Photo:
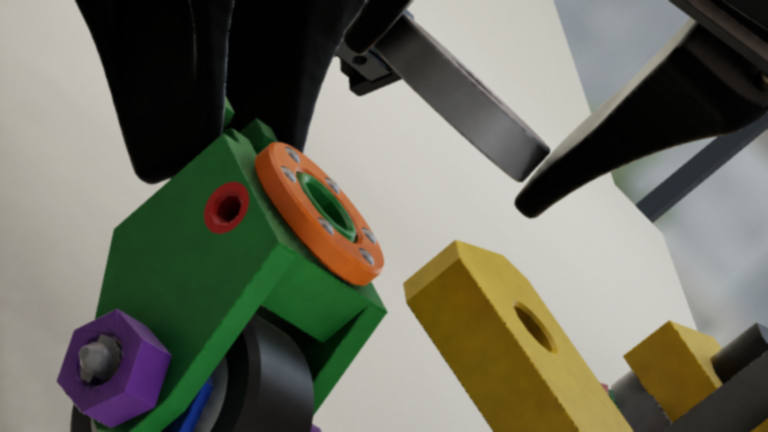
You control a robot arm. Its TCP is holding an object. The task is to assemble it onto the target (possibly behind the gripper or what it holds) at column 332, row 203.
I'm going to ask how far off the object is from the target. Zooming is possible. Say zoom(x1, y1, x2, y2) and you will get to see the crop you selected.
zoom(190, 0, 590, 400)
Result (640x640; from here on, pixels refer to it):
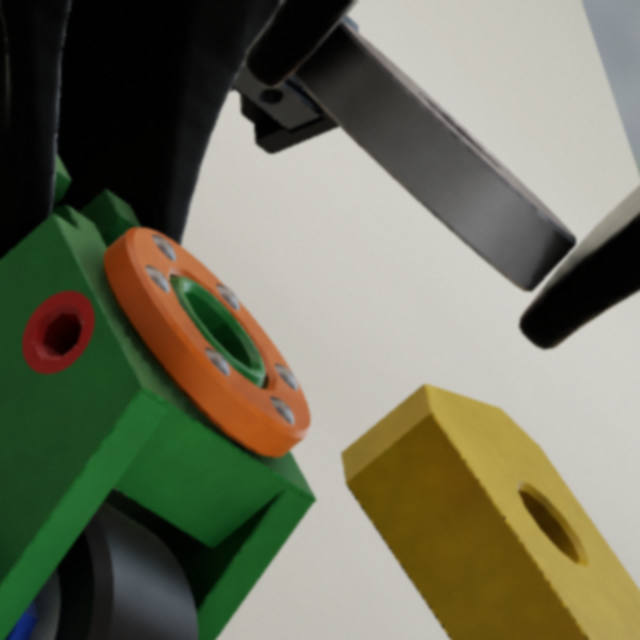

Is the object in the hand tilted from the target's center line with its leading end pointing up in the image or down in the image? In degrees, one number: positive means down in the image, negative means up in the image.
7

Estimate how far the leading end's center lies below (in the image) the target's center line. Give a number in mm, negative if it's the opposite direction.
1.6

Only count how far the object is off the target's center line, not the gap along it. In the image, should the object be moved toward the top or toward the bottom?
Top

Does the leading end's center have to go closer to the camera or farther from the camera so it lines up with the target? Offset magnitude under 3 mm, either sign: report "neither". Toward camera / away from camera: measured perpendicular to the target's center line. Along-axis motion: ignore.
neither

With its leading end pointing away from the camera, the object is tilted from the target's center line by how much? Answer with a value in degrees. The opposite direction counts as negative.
-8

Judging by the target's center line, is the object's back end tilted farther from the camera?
yes

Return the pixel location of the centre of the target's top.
(227, 325)

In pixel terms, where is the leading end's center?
(410, 183)

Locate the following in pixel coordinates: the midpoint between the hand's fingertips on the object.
(422, 168)

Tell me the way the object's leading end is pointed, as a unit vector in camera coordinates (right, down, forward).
[-0.68, 0.73, 0.09]

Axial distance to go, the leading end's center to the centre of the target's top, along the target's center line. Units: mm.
34.7 mm

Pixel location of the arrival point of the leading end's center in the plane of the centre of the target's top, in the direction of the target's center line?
(233, 335)
